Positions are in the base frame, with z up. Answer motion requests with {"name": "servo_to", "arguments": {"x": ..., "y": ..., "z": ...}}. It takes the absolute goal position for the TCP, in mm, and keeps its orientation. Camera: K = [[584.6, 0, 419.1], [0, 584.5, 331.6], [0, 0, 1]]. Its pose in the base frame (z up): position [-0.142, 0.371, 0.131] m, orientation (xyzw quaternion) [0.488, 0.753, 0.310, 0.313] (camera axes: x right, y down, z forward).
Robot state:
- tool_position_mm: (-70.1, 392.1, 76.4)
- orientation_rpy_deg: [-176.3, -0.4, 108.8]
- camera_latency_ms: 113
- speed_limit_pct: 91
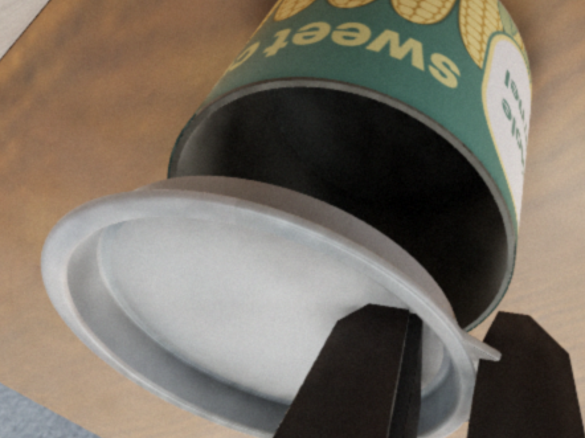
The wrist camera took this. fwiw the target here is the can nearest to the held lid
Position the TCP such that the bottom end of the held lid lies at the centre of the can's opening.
{"name": "servo_to", "arguments": {"x": -70.0, "y": 396.8, "z": 56.2}}
